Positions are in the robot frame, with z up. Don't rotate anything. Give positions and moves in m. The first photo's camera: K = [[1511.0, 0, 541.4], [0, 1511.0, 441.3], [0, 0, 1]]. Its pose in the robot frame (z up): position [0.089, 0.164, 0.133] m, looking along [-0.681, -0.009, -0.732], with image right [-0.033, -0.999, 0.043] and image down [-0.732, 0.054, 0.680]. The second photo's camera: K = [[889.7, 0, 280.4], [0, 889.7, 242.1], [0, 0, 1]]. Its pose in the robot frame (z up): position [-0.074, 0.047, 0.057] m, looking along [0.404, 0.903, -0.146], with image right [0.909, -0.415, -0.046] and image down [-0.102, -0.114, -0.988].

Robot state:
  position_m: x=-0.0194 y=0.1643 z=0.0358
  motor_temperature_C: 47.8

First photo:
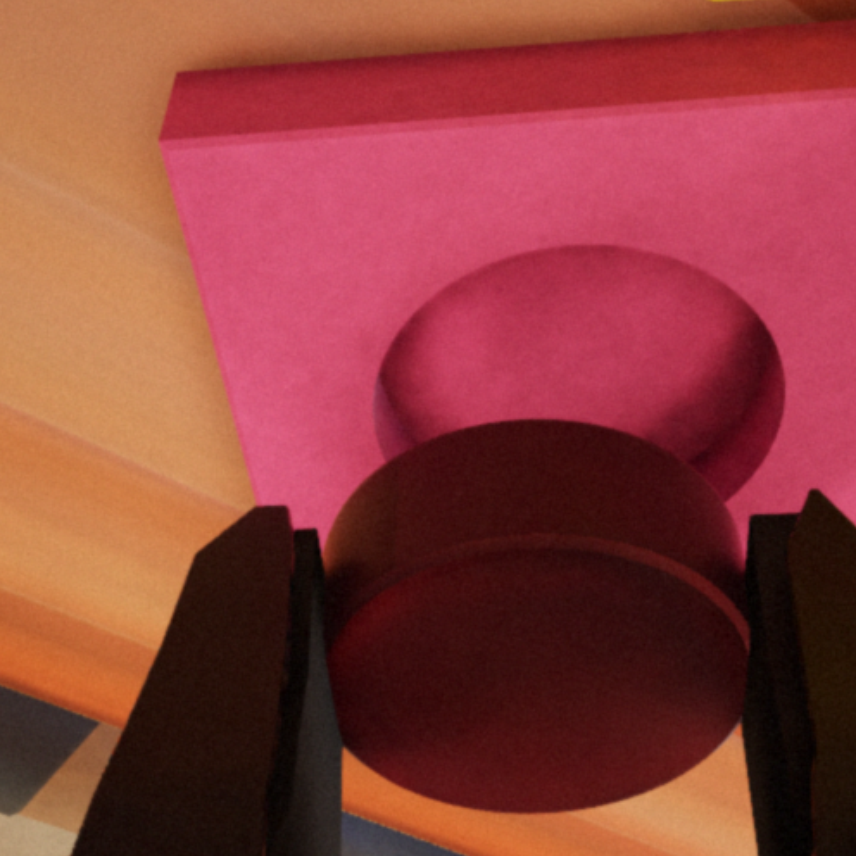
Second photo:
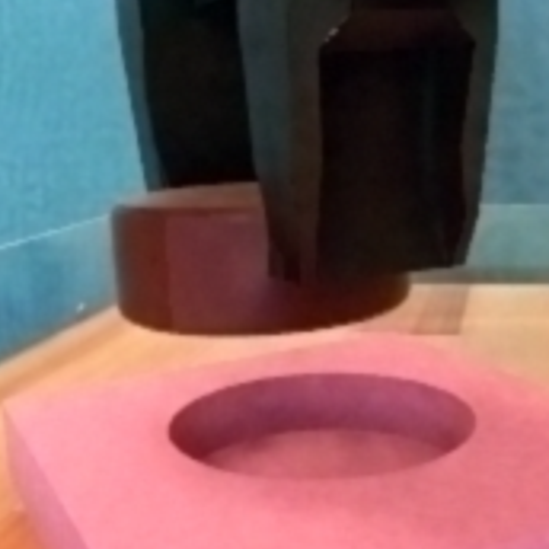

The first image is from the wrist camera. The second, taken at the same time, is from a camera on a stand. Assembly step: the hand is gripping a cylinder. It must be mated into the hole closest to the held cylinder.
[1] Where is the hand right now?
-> x=-0.0194 y=0.1643 z=0.0358
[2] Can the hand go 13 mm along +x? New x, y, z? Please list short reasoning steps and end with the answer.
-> Now at x=-0.0194 y=0.1643 z=0.0358
Move by x=0.0130 y=0.0000 z=0.0000
x: -0.0194 + 0.0130 = -0.0064
y: 0.1643 + 0.0000 = 0.1643
z: 0.0358 + 0.0000 = 0.0358
Answer: x=-0.0064 y=0.1643 z=0.0358
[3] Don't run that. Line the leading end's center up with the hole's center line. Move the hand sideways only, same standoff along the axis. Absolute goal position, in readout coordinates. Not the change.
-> x=-0.0140 y=0.1584 z=0.0358
